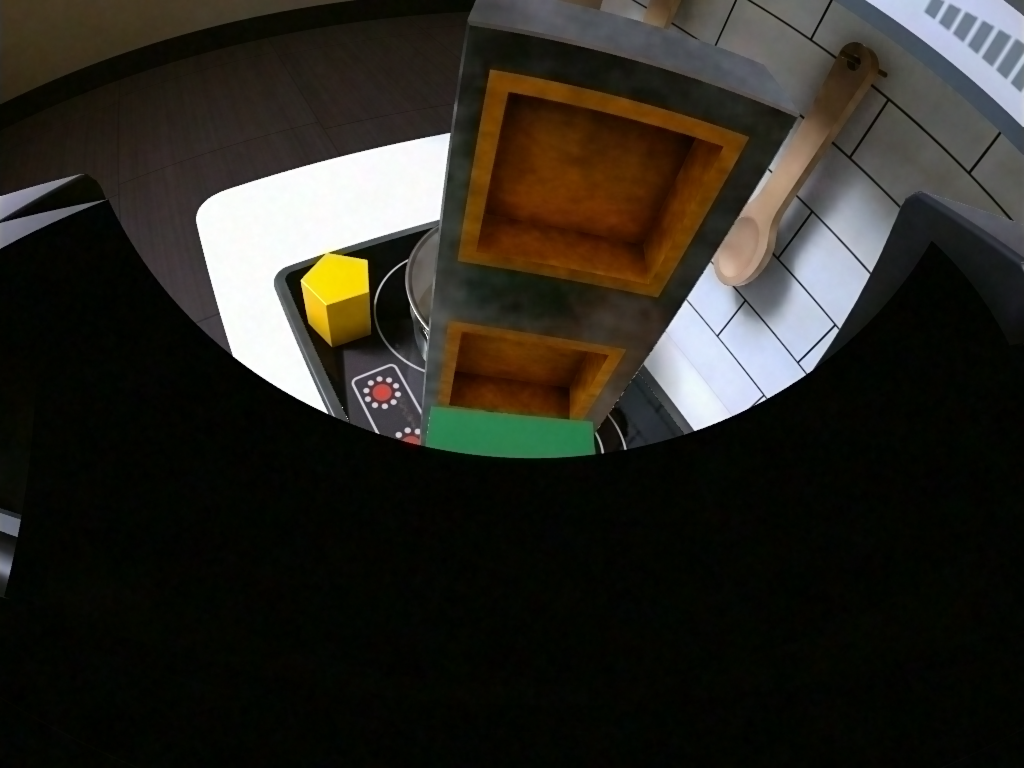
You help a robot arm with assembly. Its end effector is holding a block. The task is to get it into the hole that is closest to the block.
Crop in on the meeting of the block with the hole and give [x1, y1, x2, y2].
[300, 220, 650, 570]
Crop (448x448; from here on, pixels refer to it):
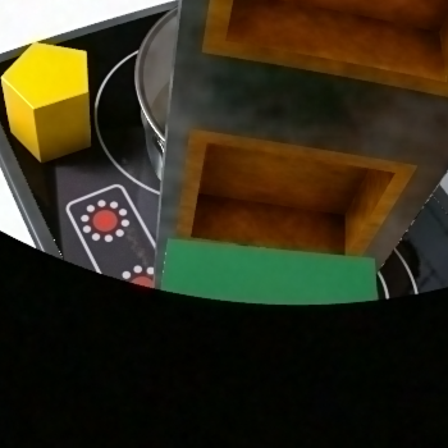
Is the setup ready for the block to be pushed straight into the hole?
No. Swing the block's rear end 5 deg away from the camera, pivoting on its leading end. Twist it 4 deg clockwise, as seen from its rear end. Move the block 3.7 mm right and 4.3 mm away from the camera. Then slide it straight in.
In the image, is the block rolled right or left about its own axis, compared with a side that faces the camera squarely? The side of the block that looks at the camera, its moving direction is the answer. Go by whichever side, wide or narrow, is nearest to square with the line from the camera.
Right
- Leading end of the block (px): (261, 299)
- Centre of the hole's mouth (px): (284, 207)
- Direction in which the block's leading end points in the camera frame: [0.03, -0.79, 0.61]
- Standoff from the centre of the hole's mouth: 25.2 mm
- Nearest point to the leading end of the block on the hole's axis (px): (278, 309)
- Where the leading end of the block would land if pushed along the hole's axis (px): (268, 196)
